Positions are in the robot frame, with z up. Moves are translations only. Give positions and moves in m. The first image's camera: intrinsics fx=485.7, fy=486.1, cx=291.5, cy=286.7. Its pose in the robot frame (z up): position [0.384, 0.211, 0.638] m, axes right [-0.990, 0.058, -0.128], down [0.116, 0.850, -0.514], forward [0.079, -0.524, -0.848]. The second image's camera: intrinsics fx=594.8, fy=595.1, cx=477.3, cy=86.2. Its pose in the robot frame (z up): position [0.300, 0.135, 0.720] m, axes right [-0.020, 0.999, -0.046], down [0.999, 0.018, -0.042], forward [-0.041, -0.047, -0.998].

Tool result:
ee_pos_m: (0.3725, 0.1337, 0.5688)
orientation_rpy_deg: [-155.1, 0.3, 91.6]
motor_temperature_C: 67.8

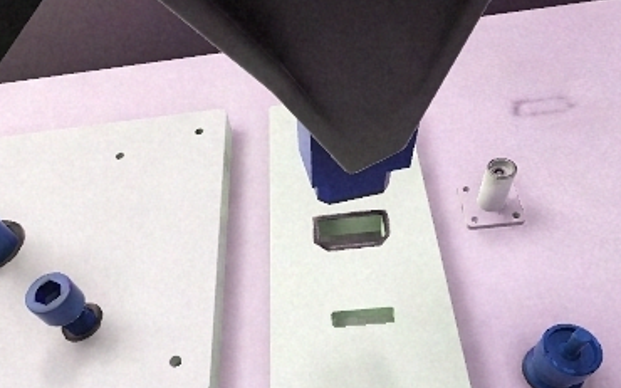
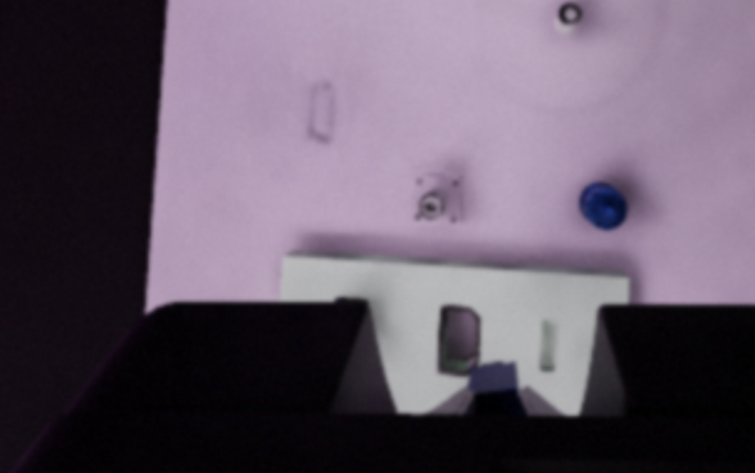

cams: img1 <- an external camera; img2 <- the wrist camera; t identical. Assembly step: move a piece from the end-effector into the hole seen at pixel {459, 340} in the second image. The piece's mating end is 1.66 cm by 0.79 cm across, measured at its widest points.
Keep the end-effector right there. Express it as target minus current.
(0.0000, 0.0000, 0.0000)
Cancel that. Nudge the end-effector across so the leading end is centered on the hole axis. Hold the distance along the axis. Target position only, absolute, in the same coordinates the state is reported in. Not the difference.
(0.3717, 0.1201, 0.5688)
